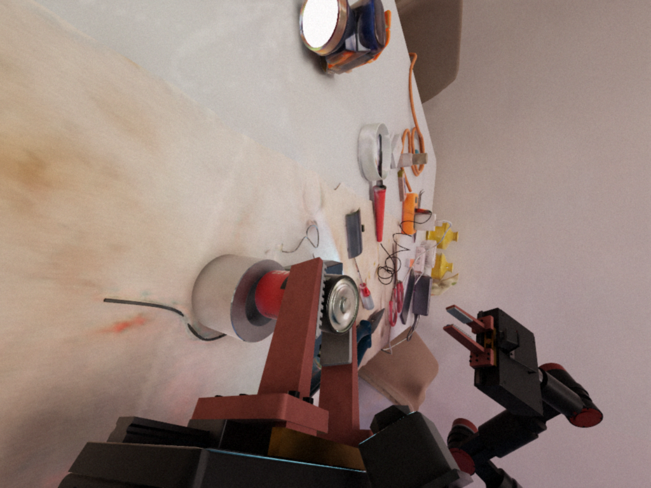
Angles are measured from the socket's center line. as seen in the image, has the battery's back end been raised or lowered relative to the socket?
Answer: it's been raised.
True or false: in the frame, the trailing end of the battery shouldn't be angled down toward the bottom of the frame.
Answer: False
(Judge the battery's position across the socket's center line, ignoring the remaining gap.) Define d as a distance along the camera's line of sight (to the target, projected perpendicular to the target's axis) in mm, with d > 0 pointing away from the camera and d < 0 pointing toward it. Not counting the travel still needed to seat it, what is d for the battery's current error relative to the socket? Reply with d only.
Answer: 2
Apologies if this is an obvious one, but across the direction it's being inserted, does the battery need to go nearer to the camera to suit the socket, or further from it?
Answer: nearer
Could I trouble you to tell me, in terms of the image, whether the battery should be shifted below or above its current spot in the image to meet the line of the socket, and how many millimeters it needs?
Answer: Below, 6 mm
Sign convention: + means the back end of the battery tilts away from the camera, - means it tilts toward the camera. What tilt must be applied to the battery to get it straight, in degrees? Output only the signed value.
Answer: +10
